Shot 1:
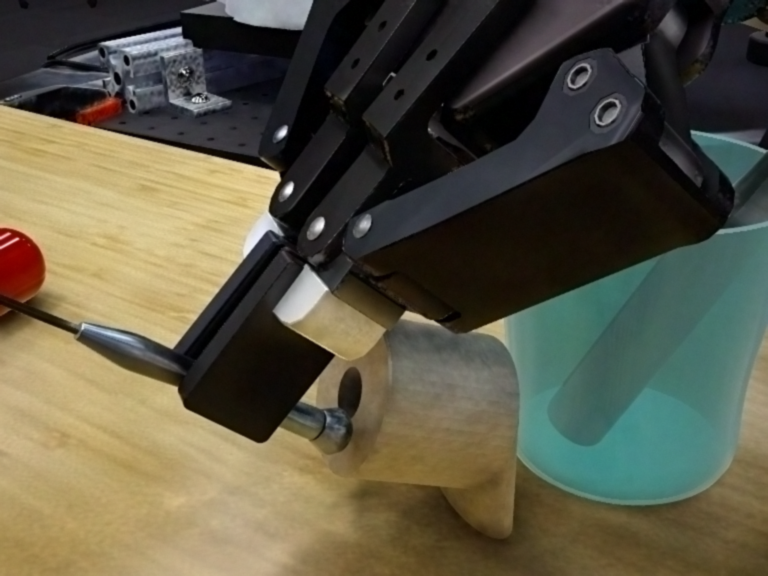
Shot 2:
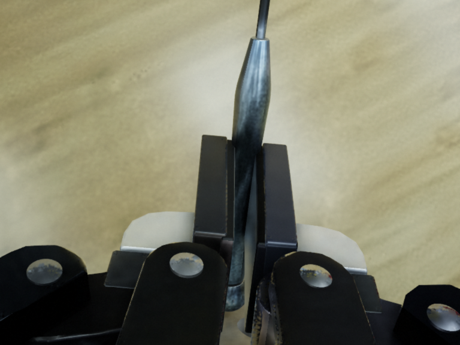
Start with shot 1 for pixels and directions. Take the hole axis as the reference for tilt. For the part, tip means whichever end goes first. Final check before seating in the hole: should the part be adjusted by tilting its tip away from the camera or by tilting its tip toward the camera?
It should be adjusted by tilting its tip 10° toward the camera.
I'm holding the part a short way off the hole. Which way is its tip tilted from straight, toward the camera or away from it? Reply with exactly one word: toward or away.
away
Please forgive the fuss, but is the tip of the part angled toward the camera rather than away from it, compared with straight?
No
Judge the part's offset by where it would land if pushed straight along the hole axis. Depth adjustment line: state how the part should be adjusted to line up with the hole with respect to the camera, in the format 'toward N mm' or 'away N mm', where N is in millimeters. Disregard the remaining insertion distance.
away 5.3 mm
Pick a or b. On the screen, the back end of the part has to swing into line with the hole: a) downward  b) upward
a
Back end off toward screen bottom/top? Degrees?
Toward screen top, 13°
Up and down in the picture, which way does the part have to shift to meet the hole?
Up
